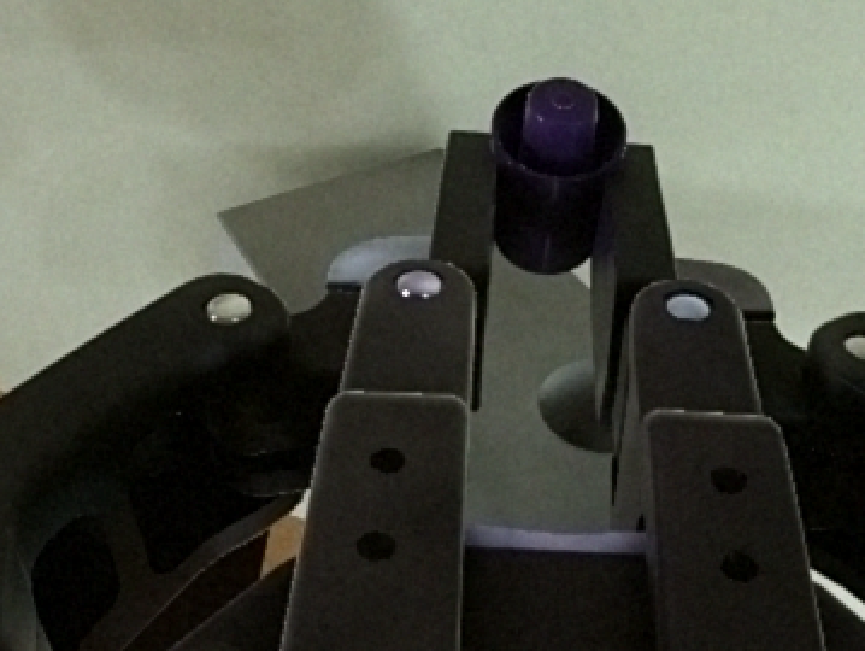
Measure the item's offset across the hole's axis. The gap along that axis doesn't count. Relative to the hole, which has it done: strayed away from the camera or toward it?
away

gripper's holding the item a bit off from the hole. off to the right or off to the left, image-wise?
to the left

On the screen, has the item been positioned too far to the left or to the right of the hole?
It has been positioned too far to the left.

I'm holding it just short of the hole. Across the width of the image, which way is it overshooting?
To the left.

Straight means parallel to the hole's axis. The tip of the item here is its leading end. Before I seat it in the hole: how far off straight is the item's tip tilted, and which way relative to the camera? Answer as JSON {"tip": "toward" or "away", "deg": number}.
{"tip": "away", "deg": 17}
